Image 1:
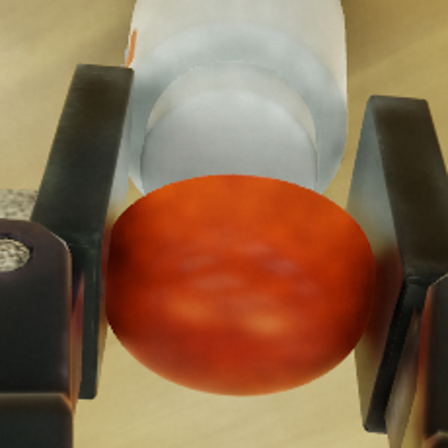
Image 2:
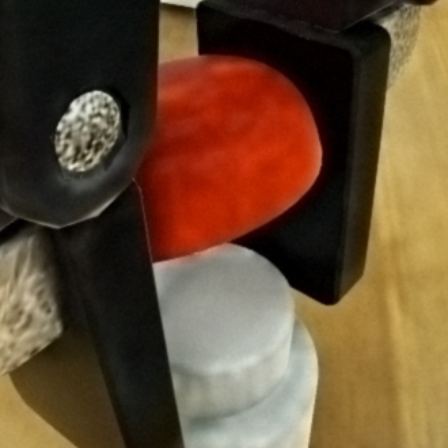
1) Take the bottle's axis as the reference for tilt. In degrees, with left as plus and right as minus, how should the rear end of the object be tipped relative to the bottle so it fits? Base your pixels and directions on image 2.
-15.4°
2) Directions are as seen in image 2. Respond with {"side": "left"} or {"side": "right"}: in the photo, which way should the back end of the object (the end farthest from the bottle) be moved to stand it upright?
{"side": "right"}
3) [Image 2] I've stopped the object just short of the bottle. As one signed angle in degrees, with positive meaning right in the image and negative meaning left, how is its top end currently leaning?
-15.4°
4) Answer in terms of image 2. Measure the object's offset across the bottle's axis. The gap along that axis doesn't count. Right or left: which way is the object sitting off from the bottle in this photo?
left
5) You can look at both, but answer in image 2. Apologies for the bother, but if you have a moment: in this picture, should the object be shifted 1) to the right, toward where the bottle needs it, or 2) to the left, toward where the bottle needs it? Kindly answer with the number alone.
1
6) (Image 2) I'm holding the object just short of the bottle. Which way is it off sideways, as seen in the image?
Left.
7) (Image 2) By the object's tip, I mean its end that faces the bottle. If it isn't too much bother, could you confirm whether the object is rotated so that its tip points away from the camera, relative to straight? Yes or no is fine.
No
